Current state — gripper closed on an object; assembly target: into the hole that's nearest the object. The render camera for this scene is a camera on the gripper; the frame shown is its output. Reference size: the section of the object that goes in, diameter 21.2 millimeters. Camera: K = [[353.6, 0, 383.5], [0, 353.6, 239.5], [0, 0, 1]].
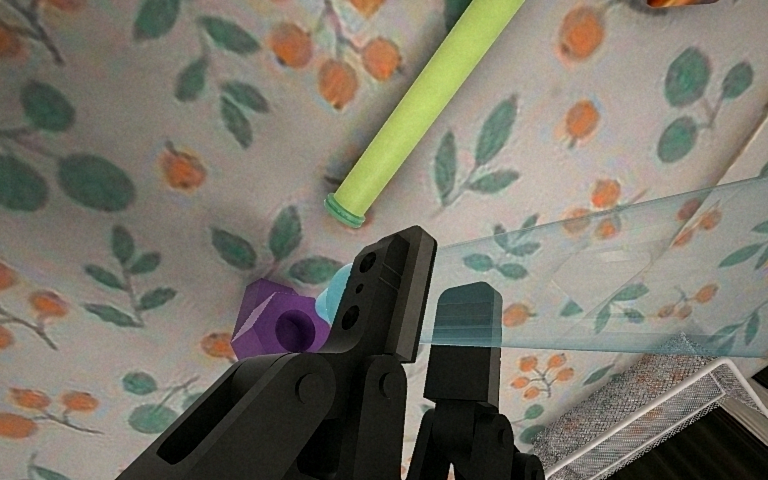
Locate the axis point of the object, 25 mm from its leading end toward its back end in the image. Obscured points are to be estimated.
[359, 302]

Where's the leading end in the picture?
[325, 305]

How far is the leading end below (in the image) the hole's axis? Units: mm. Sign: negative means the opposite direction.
-2.6

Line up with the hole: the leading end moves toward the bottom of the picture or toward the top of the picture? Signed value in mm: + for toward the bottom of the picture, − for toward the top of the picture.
+2.6

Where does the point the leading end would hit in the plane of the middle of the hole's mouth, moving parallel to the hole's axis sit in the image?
[290, 328]

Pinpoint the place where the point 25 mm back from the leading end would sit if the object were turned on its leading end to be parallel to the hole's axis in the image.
[357, 285]

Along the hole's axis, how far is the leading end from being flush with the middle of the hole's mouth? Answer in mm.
34.7 mm

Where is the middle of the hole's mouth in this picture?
[296, 330]

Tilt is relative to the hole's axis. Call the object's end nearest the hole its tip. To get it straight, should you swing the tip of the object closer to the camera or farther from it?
closer

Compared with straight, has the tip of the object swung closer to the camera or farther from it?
farther

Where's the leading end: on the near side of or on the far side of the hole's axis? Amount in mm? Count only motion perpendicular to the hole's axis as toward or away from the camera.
2.2 mm to the near side

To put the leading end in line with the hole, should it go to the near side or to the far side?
far side
